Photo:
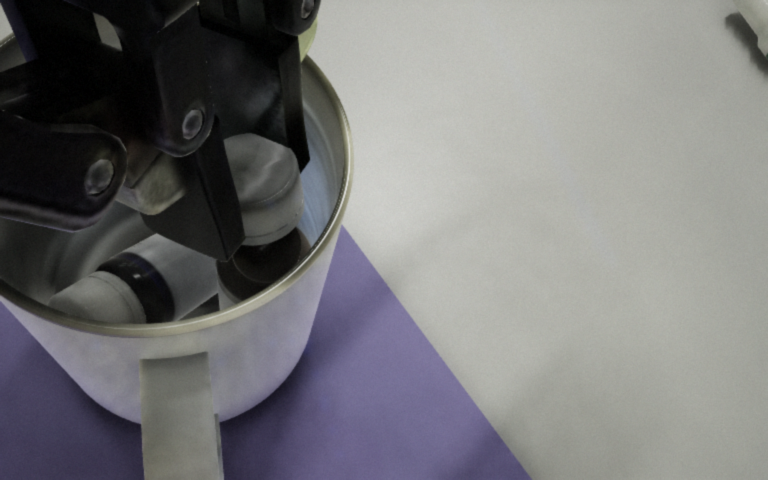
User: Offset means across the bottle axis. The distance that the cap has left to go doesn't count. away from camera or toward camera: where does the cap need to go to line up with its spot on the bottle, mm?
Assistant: toward camera, 5.1 mm

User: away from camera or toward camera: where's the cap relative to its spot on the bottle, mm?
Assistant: away from camera, 5.1 mm

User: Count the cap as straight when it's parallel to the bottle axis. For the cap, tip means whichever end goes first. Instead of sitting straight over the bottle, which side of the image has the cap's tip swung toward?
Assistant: Right

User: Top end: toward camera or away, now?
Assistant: away

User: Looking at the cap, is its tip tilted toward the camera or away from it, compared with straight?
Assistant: toward

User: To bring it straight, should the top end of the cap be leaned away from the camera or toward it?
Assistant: Lean it 9 degrees toward the camera.

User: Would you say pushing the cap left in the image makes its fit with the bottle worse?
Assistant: Yes
